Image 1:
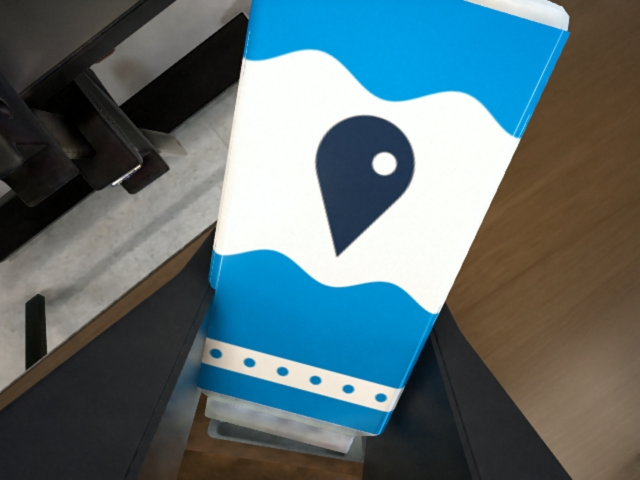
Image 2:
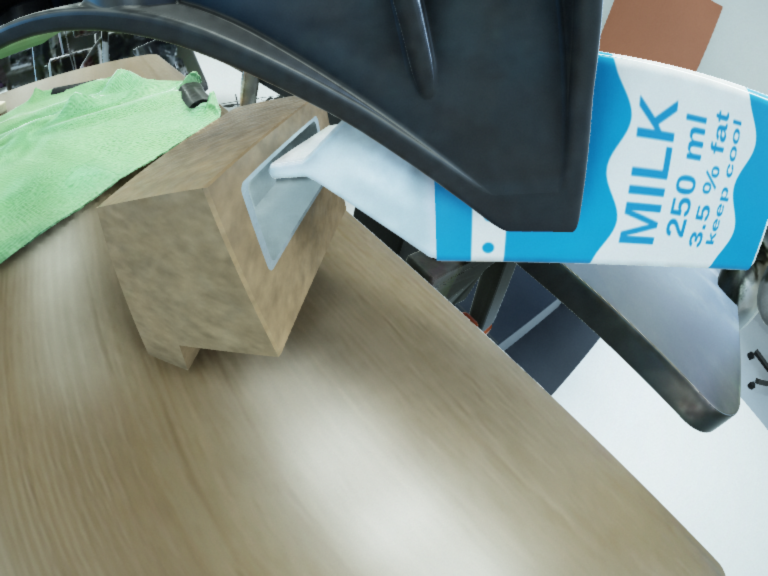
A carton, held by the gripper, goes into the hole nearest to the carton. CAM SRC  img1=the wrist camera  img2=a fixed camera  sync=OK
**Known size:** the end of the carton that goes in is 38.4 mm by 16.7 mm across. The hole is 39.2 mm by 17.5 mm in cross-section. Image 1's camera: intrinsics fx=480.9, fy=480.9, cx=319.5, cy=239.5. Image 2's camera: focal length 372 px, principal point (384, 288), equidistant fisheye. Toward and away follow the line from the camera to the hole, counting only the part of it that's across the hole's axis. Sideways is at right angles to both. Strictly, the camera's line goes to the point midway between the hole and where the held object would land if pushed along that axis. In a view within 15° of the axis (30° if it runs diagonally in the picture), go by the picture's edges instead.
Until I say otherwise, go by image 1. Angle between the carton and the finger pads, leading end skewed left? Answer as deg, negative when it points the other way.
-1
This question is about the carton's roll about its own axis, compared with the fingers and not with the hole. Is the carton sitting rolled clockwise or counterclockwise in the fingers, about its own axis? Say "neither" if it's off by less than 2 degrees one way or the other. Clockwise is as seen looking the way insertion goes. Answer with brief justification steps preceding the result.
Across its leading end, its midline runs from (205, 415) to (346, 450)
Square in the fingers, that would run from (204, 420) to (346, 444)
So it's rolled about 6° clockwise
=> Clockwise
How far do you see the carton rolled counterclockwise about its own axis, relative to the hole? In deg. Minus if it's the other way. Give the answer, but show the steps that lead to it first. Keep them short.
Across its leading end, its midline runs from (205, 415) to (346, 450)
Matched to the hole, that would run from (203, 422) to (346, 443)
So it's rolled about 7° clockwise
=> -7
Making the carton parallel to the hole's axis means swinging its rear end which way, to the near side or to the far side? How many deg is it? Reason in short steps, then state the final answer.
Leading end at (276, 433)
50 mm back along its center line: (323, 274)
If it were straight, that would be at (327, 276)
The difference has a component of 1.1 px to the far side
At about 2.56 px/mm, that's 1.1 / 2.56 = 0.4 mm
Its rear end leans asin(0.4 / 50) = 0° that way
=> 0 degrees
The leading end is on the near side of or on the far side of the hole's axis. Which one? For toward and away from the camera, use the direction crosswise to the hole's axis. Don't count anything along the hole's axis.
Near side
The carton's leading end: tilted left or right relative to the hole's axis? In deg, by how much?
1 degree right
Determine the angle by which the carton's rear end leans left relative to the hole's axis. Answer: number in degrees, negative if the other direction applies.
1
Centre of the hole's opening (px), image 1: (292, 419)
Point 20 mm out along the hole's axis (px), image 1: (310, 367)
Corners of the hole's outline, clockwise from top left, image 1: (226, 383), (358, 406), (364, 459), (215, 436)
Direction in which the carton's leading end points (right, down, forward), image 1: [-0.24, 0.85, 0.47]
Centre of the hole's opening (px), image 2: (295, 180)
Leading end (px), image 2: (302, 147)
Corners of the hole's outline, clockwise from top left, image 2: (245, 185), (314, 118), (327, 177), (273, 263)
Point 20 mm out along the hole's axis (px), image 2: (381, 174)
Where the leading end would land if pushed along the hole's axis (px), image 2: (296, 147)
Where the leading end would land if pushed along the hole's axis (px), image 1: (275, 437)
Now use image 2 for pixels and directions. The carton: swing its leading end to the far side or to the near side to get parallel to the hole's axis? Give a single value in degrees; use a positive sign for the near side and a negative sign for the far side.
-1
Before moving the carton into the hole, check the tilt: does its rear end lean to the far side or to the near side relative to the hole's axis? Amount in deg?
1 degree to the far side
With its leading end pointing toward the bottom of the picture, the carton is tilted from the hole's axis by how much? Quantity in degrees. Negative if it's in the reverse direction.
0
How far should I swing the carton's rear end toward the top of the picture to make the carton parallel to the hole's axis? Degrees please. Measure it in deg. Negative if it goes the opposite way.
0
